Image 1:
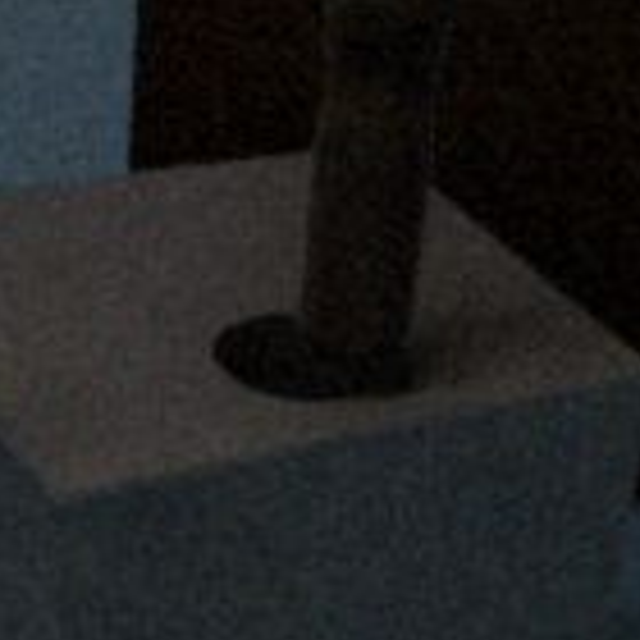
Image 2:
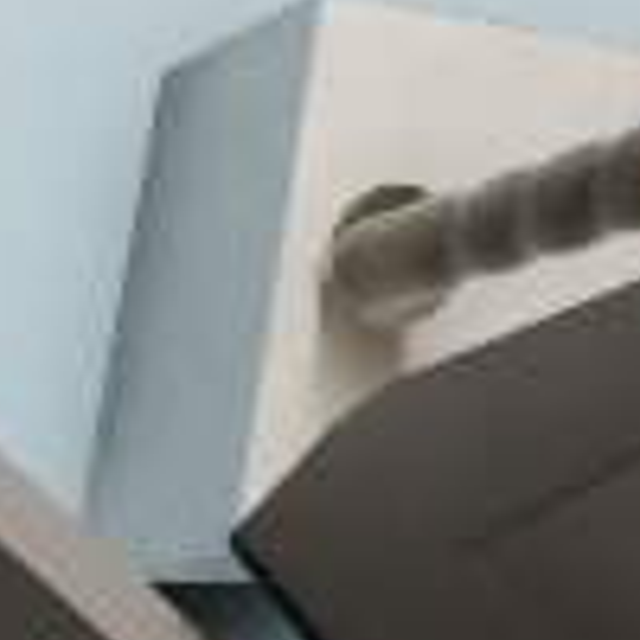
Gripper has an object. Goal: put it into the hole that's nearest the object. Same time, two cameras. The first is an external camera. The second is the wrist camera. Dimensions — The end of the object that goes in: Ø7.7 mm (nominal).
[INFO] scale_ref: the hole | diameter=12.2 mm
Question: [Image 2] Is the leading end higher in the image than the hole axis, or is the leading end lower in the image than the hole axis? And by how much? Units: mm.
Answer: Lower, 0.3 mm

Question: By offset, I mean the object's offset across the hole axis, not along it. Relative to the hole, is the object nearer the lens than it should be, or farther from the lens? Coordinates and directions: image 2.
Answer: Nearer

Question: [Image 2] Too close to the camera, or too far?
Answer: Too close.
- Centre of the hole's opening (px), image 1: [304, 355]
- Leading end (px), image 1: [352, 343]
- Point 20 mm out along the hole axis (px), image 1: [327, 87]
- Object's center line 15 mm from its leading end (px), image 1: [374, 143]
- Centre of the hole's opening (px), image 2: [397, 255]
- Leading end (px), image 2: [371, 267]
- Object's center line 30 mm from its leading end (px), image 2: [545, 209]
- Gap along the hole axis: 2.4 mm
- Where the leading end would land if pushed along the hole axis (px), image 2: [358, 271]
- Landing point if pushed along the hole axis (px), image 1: [349, 374]

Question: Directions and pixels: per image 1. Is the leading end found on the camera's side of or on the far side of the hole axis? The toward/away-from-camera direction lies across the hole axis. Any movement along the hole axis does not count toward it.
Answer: Camera's side

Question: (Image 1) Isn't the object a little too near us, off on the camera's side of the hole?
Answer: Yes
